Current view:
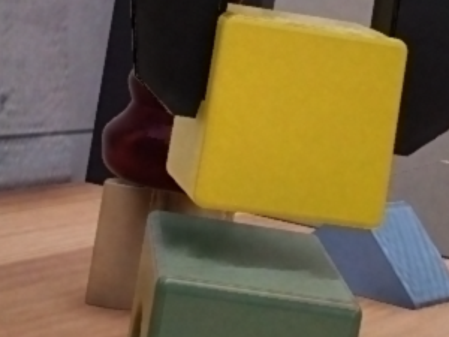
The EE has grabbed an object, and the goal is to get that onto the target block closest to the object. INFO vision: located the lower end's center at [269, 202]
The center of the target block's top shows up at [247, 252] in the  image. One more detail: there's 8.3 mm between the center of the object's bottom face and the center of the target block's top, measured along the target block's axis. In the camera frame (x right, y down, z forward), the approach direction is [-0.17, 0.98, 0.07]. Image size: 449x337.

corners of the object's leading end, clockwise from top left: [163, 174], [338, 197], [382, 231], [192, 207]
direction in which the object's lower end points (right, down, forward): [-0.17, 0.98, 0.08]
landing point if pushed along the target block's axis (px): [260, 254]
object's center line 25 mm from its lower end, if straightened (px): [296, 44]

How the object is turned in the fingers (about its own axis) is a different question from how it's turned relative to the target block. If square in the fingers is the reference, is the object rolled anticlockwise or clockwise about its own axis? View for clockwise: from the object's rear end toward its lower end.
anticlockwise

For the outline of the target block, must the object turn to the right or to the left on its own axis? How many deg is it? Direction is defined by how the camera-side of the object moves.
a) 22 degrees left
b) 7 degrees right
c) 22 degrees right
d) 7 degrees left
d

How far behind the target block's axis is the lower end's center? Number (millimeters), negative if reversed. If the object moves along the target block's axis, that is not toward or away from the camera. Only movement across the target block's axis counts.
0.3

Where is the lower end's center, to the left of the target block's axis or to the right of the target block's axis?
right

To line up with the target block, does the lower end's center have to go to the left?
yes

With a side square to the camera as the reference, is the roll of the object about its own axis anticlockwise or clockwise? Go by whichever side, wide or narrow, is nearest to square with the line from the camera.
anticlockwise
